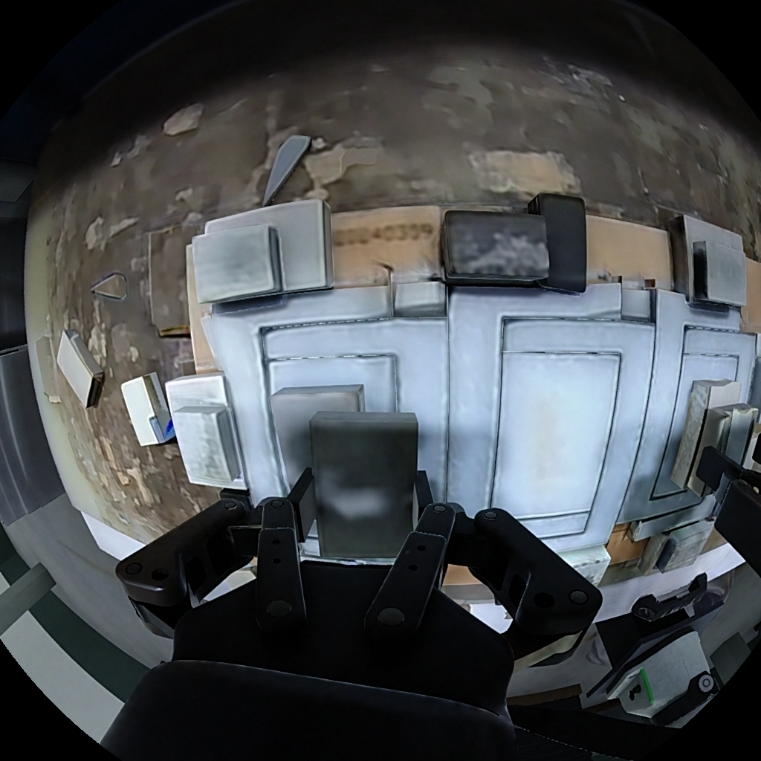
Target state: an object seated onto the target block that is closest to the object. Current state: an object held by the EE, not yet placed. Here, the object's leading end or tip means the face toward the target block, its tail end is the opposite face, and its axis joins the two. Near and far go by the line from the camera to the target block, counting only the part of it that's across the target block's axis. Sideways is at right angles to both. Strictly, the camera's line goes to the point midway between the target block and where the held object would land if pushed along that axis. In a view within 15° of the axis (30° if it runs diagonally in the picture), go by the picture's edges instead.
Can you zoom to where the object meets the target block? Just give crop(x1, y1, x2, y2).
crop(180, 300, 530, 650)
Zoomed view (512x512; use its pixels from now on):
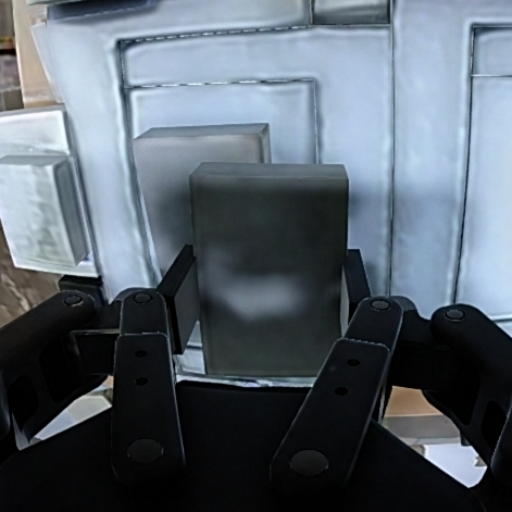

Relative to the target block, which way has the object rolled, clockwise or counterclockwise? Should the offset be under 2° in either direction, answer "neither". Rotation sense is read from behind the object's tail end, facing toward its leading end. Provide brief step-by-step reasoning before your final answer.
Across its leading end, its midline runs from (205, 263) to (343, 266)
Matched to the target block, that would run from (206, 266) to (343, 263)
So it's rolled about 3° clockwise
=> Clockwise

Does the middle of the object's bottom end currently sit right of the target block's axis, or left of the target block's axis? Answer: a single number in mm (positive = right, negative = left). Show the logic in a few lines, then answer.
Leading end at (273, 265), target block at (205, 235)
Gap along the axis ≈ 11.7 mm
Pushed straight on, it lands at (279, 250)
Its miss has a component of 72.3 px right
Scale that way ≈ 2.57 px/mm
Offset = 72.3 / 2.57 = 28.1 mm
=> 28.1

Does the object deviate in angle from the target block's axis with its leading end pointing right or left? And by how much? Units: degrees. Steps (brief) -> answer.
Leading end at (273, 265)
10 mm back along its center line: (271, 278)
If it were straight, that would be at (269, 280)
The difference has a component of 1.6 px right
At about 2.89 px/mm, that's 1.6 / 2.89 = 0.6 mm
Its tail end leans asin(0.6 / 10) = 3° that way, so its leading end points left
=> 3° left

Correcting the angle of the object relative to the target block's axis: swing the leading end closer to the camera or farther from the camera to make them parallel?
Closer

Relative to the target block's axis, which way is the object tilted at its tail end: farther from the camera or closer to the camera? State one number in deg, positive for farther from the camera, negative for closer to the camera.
-7

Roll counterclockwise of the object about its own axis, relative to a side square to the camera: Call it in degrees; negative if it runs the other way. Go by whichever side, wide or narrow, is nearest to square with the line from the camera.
9

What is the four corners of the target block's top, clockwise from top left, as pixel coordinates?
(130, 136), (261, 133), (277, 321), (164, 312)

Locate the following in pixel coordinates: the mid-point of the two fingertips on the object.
(273, 269)

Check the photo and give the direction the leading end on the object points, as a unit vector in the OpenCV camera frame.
[0.03, -0.15, 0.99]

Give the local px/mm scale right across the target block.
2.5

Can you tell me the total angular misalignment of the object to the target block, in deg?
8
